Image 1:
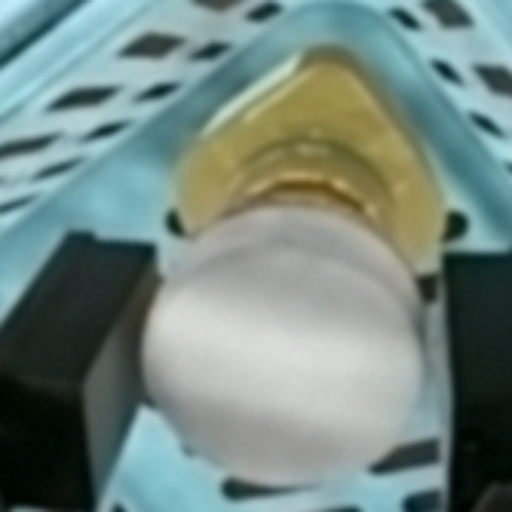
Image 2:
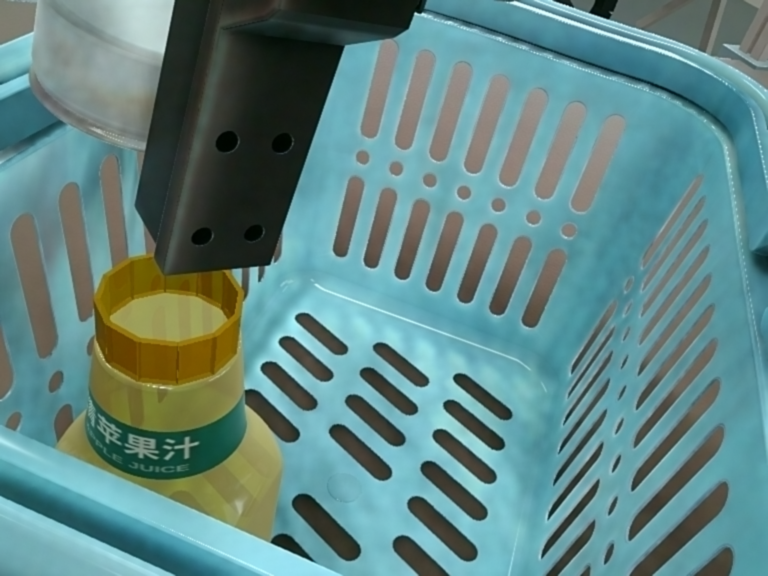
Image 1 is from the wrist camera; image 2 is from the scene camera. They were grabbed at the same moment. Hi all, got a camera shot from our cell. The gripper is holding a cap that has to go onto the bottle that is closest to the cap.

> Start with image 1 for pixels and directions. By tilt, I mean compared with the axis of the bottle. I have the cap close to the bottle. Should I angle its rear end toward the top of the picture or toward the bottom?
Top
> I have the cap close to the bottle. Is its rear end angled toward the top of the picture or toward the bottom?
Bottom
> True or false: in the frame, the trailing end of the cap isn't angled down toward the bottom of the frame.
False
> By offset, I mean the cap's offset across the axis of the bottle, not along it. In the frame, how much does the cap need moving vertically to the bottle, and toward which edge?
6 mm, toward the bottom edge
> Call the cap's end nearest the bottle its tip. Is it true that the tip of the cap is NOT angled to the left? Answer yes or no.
yes
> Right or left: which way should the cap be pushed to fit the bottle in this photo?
It should be pushed to the left.
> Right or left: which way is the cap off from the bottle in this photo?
It's off to the right.
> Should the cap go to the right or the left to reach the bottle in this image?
The left
